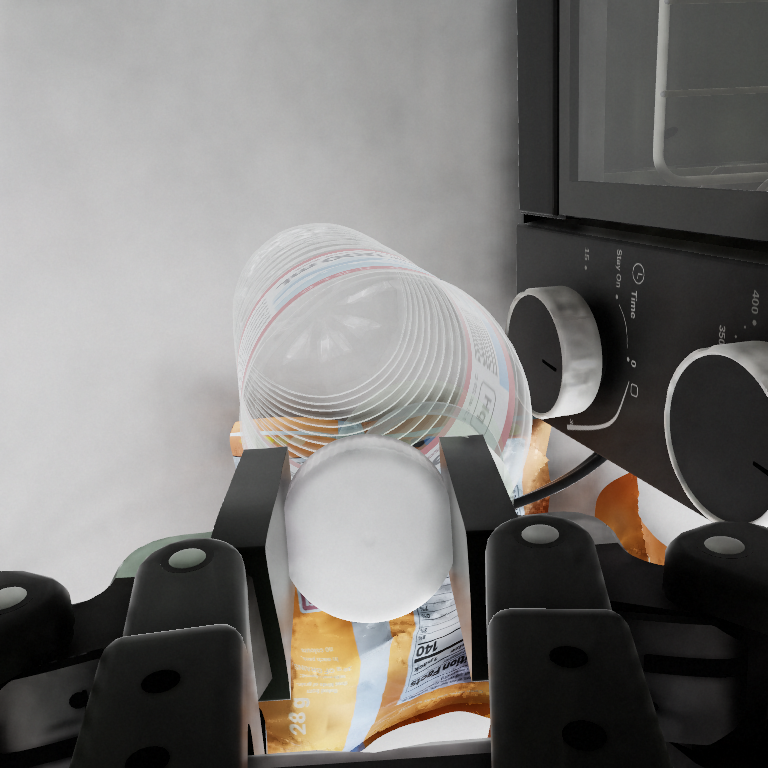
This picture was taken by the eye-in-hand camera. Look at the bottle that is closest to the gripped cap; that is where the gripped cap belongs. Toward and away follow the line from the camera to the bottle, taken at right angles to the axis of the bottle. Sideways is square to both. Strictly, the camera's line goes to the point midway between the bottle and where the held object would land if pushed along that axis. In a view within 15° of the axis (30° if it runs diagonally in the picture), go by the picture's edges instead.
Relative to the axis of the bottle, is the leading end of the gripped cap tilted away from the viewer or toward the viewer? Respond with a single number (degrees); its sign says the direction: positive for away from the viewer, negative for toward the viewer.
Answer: 12
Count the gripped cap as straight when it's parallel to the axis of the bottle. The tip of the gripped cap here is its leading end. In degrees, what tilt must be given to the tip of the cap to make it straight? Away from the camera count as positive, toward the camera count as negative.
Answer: -12°
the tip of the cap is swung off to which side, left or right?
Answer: right
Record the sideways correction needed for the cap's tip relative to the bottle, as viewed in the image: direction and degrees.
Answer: Left, 4°
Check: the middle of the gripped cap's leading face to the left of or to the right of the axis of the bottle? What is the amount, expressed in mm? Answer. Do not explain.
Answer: 11.8 mm left
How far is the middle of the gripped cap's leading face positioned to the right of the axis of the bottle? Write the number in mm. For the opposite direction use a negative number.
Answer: -11.8
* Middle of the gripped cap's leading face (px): (367,518)
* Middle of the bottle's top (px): (428,480)
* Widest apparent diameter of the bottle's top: 161 px
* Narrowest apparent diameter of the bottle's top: 143 px
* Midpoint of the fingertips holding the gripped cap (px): (366,493)
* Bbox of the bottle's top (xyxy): [348, 404, 504, 553]
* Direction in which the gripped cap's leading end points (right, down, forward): [-0.03, -0.12, 0.99]
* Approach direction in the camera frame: [-0.18, -0.26, 0.95]
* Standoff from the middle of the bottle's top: 11.9 mm
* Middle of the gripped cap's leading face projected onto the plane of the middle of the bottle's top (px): (356,489)
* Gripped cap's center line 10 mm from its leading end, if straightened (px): (379,545)
